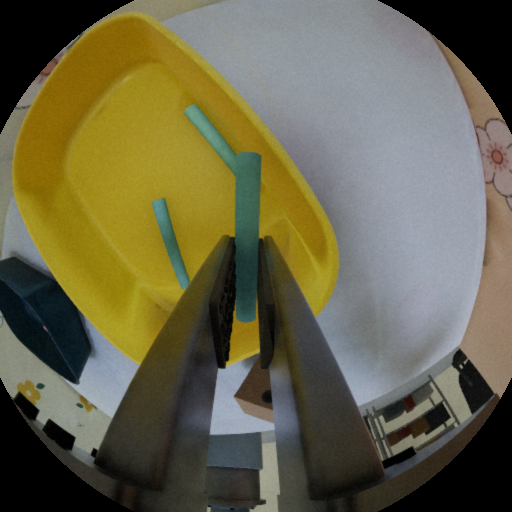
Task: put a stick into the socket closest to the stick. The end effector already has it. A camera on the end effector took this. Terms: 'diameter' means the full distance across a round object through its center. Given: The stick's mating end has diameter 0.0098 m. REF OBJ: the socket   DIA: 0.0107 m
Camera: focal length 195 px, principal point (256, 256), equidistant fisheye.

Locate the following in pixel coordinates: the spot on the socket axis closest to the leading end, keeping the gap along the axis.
(242, 312)
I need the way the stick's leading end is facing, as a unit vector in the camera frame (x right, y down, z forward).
[-0.02, 0.98, 0.18]
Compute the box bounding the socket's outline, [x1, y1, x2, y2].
[263, 391, 276, 402]
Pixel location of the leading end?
(245, 318)
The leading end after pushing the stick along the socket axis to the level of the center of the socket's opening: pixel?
(272, 401)
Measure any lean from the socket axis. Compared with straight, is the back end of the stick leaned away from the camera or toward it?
Away from the camera
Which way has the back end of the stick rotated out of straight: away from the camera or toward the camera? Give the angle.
Away from the camera, 9°
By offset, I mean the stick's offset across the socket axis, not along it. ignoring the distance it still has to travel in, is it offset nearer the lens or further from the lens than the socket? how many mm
nearer the lens, 5.1 mm
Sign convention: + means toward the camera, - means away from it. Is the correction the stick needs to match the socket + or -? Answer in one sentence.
The correction is -.
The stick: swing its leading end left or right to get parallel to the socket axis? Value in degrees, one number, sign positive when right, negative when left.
+15
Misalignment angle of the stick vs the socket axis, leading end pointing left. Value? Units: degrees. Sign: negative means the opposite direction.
+15
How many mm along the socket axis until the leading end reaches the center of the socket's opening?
90.8 mm
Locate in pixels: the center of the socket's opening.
(269, 396)
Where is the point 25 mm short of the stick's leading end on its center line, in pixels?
(246, 266)
